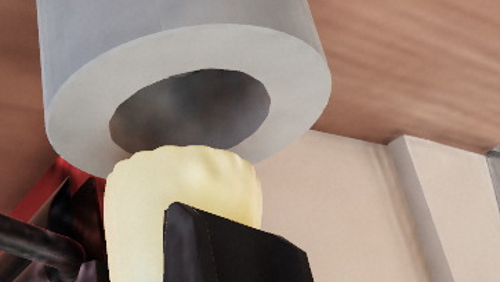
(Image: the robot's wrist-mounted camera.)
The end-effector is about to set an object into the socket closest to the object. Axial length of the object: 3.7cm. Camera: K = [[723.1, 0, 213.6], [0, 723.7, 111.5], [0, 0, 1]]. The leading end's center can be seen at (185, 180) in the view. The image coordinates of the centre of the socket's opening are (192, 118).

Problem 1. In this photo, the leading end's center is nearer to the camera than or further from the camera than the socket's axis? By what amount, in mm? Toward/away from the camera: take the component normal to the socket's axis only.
8.8 mm further
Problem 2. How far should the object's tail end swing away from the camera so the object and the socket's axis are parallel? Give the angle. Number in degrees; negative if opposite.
+2
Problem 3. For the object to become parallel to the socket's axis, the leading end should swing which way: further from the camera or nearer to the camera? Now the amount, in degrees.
2° nearer
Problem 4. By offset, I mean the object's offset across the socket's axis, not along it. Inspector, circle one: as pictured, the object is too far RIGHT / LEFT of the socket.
Left
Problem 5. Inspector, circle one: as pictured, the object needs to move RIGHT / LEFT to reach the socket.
Right
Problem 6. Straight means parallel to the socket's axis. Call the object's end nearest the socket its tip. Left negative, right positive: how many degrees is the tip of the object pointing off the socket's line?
11°
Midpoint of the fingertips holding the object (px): (180, 248)
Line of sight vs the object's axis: 63°
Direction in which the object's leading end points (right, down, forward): [0.01, -0.84, 0.54]
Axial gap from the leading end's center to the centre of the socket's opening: 8.8 mm
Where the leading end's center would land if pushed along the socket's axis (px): (178, 143)
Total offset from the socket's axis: 9.5 mm
